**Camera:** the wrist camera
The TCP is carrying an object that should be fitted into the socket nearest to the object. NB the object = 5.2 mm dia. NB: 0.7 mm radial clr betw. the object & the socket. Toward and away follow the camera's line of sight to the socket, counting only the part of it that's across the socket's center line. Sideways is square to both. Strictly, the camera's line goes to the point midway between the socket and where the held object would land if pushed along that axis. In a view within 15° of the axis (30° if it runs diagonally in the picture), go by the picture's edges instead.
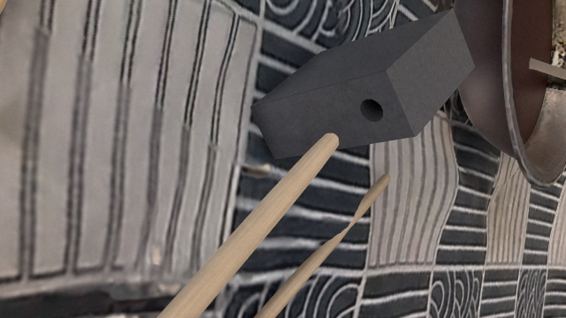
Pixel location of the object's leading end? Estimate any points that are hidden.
(333, 138)

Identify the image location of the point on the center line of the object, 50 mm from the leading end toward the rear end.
(197, 294)

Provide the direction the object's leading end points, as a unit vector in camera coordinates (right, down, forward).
[0.52, -0.56, 0.64]

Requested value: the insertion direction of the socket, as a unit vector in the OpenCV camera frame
[0.57, -0.52, 0.64]

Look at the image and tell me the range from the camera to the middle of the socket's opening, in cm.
14.8 cm

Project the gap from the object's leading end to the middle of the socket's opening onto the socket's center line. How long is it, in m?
0.0199 m

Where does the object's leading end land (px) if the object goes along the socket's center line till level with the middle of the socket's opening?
(373, 98)

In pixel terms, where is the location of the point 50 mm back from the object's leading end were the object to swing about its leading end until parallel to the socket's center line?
(184, 282)

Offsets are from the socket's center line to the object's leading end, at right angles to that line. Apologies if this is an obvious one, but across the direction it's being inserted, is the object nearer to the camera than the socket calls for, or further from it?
nearer

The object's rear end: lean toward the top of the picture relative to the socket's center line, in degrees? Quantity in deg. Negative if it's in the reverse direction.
-3

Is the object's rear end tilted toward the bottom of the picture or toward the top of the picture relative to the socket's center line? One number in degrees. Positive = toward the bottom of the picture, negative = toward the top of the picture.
3
